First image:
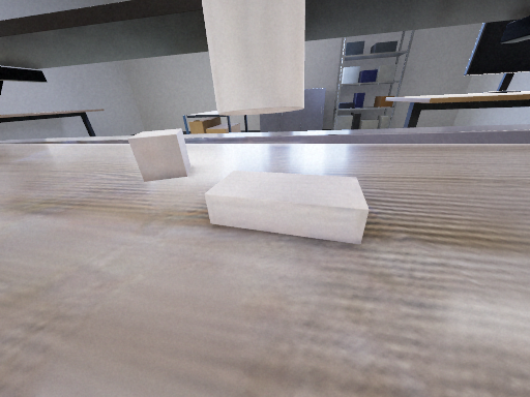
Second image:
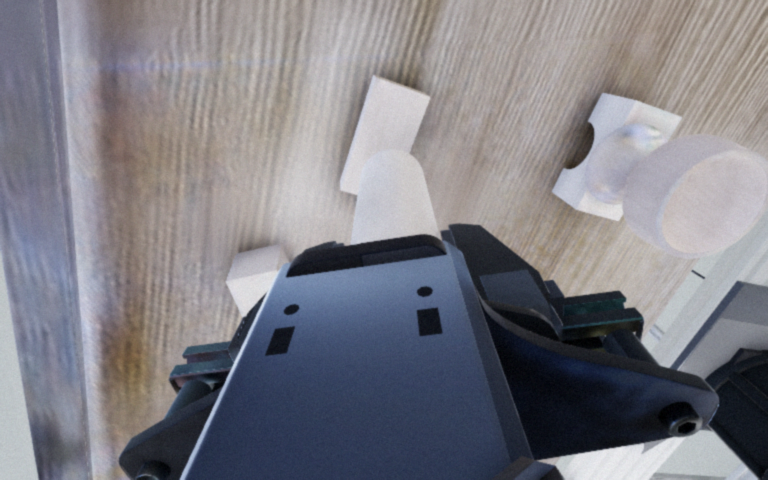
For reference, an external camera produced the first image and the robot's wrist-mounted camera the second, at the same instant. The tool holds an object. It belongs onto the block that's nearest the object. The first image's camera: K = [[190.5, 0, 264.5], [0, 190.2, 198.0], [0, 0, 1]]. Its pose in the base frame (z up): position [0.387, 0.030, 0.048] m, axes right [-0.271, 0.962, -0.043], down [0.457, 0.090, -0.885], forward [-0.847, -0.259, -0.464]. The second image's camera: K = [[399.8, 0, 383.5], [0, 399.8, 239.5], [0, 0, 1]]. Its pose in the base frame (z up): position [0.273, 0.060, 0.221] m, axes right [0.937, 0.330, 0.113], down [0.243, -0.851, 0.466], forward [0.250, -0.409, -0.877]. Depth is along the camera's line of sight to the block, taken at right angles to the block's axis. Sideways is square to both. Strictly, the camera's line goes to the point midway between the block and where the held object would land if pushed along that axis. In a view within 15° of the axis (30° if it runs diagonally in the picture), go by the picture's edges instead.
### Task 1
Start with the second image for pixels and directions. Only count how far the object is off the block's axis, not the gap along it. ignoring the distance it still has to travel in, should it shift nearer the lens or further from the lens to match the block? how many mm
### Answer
nearer the lens, 8.3 mm

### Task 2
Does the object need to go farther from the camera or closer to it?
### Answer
Closer to the camera, by 8.3 mm.

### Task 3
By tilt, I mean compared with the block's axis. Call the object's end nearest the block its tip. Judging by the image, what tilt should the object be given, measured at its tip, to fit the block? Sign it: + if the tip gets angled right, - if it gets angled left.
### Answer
-6.3°

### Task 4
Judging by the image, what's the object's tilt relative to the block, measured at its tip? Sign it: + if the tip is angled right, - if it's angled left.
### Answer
6.3°
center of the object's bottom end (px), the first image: (260, 111)
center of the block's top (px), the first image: (284, 184)
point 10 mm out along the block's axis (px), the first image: (284, 162)
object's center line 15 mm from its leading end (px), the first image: (257, 60)
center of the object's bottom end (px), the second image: (392, 180)
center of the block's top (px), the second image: (383, 145)
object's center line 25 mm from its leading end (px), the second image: (393, 201)
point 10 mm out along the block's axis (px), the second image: (385, 151)
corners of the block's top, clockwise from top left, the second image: (375, 77), (431, 97), (390, 205), (339, 190)
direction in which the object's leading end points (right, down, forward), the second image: [0.00, -0.48, 0.88]
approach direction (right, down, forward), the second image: [-0.11, -0.47, 0.88]
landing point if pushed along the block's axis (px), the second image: (385, 162)
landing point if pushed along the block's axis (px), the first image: (264, 186)
